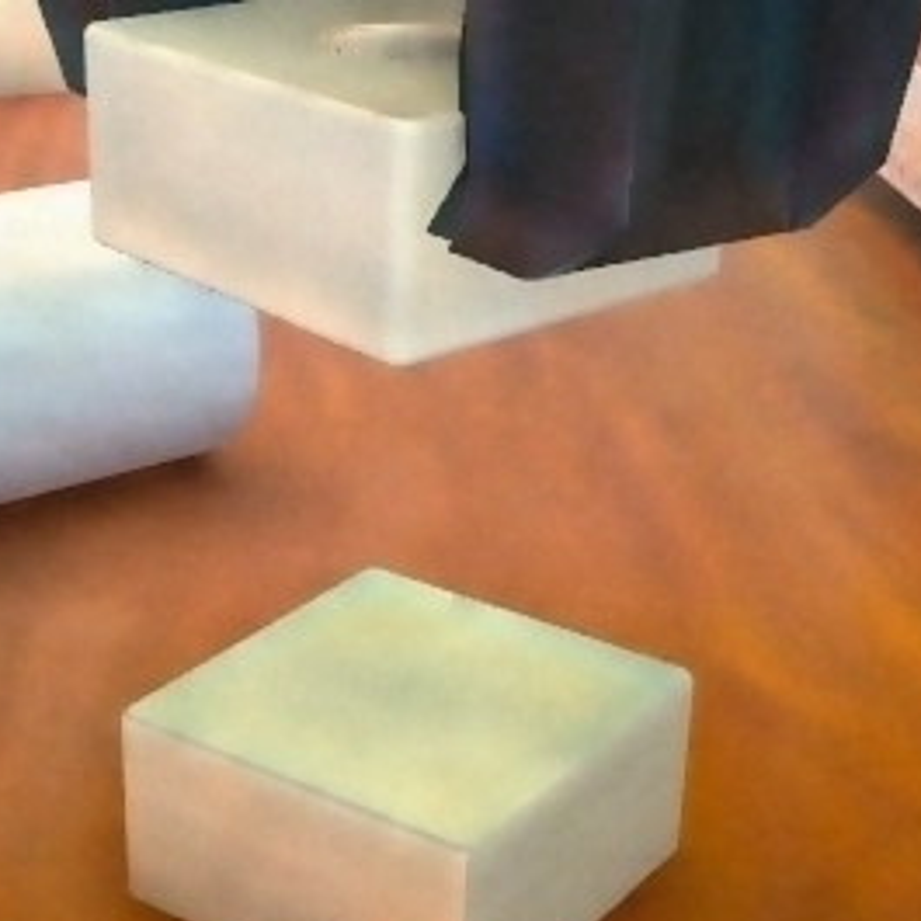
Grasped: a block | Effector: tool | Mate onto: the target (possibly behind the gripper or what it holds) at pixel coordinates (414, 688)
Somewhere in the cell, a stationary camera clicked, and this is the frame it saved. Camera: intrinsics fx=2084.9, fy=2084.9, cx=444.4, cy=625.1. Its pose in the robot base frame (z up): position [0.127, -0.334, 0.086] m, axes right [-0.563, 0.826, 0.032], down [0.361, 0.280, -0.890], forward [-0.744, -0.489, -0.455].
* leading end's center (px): [403, 260]
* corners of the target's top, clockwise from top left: [109, 709], [370, 559], [703, 669], [472, 854]
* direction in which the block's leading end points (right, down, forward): [-0.04, 0.89, 0.46]
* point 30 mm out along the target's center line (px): [426, 275]
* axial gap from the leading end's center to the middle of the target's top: 28.7 mm
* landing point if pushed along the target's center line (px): [394, 640]
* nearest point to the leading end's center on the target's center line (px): [426, 295]
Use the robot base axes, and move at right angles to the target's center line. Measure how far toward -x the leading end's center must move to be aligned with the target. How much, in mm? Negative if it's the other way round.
-5.1
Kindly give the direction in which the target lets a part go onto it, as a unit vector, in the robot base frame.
[0.00, 0.00, -1.00]
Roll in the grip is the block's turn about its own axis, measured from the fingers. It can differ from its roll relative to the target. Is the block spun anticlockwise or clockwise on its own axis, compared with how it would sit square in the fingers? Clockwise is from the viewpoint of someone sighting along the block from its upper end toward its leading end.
anticlockwise
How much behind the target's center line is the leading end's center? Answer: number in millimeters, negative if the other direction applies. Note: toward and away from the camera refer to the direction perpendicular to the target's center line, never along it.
7.2
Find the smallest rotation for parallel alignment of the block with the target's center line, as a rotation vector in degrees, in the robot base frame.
[1, 0, 0]
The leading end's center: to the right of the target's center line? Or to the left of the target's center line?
left
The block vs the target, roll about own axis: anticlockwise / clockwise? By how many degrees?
12° clockwise
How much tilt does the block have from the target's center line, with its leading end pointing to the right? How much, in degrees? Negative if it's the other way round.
0
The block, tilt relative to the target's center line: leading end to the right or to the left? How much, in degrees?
0°
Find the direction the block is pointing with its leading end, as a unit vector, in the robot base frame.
[0.00, -0.01, -1.00]
